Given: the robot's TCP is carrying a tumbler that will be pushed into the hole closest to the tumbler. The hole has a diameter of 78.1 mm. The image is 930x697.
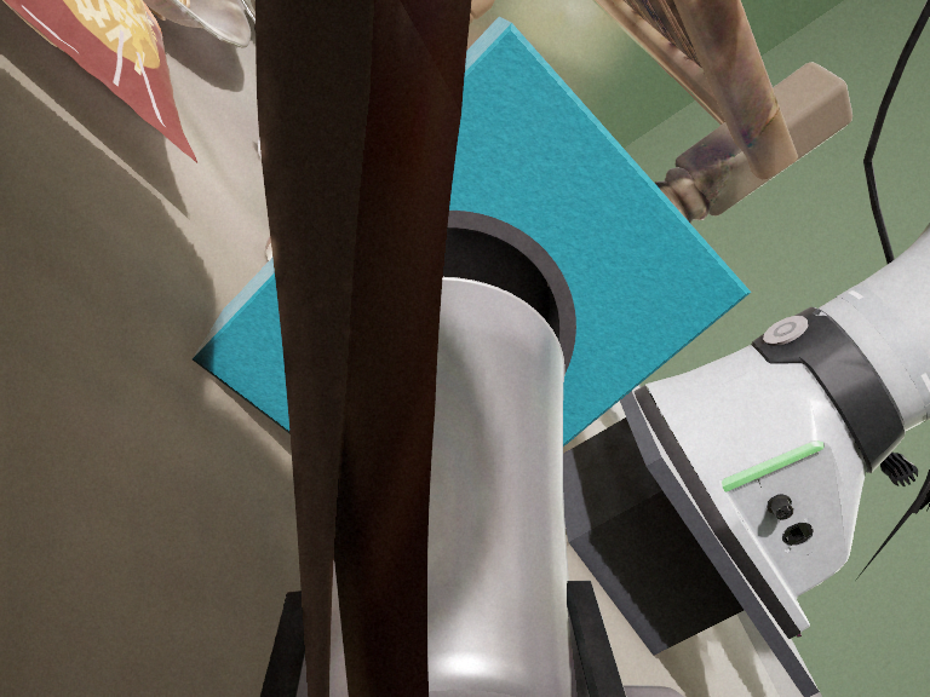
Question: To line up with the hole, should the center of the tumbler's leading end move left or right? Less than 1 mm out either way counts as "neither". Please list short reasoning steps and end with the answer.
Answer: Leading end at (437, 380), hole at (448, 335)
Gap along the axis ≈ 39.5 mm
Pushed straight in, it lands at (436, 327)
Its miss has a component of 11.8 px left
Scale that way ≈ 2.86 px/mm
Offset = 11.8 / 2.86 = 4.1 mm
Answer: right

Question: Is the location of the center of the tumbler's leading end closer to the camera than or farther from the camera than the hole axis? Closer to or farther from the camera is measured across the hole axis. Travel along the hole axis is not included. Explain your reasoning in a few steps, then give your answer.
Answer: Leading end at (437, 380), hole at (448, 335)
Gap along the axis ≈ 39.5 mm
Pushed straight in, it lands at (436, 327)
Its miss has a component of 8.8 px closer to the camera
Scale that way ≈ 2.61 px/mm
Offset = 8.8 / 2.61 = 3.4 mm
Answer: closer

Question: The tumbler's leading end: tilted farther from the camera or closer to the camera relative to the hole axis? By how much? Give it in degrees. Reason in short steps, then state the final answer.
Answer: Leading end at (437, 380)
50 mm back along its center line: (441, 514)
If it were straight, that would be at (439, 475)
The difference has a component of 42.8 px farther from the camera
At about 3.3 px/mm, that's 42.8 / 3.3 = 13.0 mm
Its back end leans asin(13.0 / 50) = 15° that way, so its leading end points closer to the camera
Answer: closer, 15°
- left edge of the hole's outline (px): (336, 339)
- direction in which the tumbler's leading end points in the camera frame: [-0.05, -0.65, 0.76]
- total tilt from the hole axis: 15°
